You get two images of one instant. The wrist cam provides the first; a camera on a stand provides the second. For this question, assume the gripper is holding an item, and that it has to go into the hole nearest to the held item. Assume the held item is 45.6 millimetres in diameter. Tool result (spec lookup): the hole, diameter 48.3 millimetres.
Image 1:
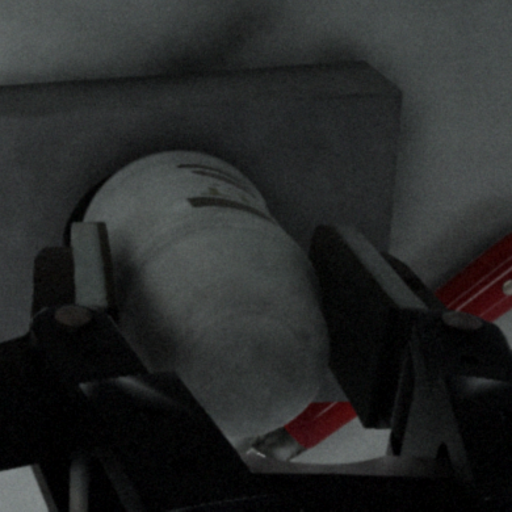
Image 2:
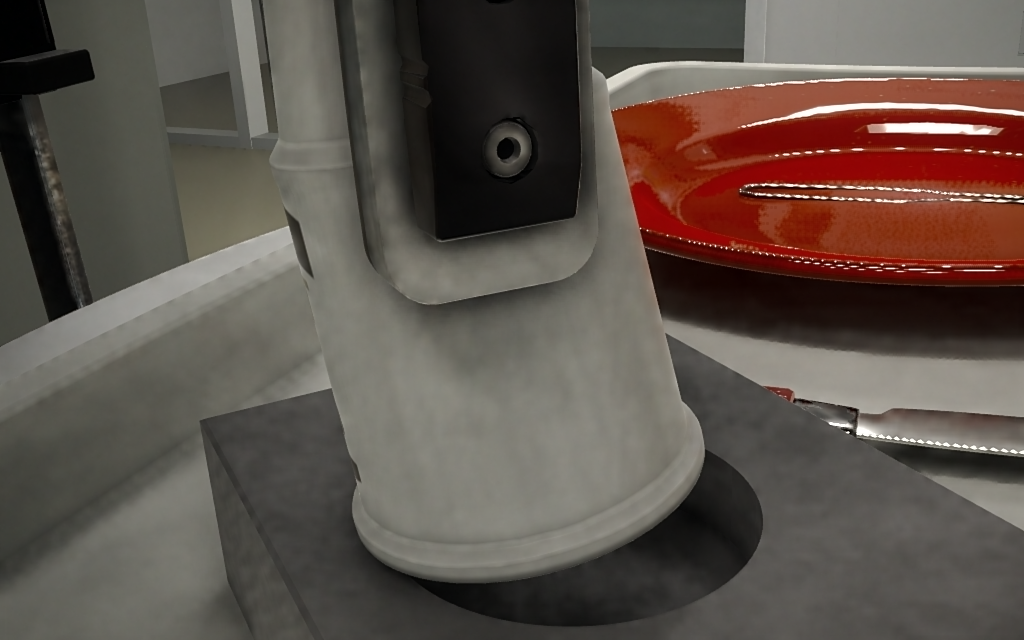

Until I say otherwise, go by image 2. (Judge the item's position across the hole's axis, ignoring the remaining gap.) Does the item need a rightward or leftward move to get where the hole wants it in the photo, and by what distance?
Rightward, 5 mm
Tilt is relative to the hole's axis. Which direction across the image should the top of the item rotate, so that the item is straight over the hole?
Right
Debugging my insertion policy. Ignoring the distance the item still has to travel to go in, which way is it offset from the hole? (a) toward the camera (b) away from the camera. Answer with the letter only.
b
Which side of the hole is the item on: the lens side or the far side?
the far side
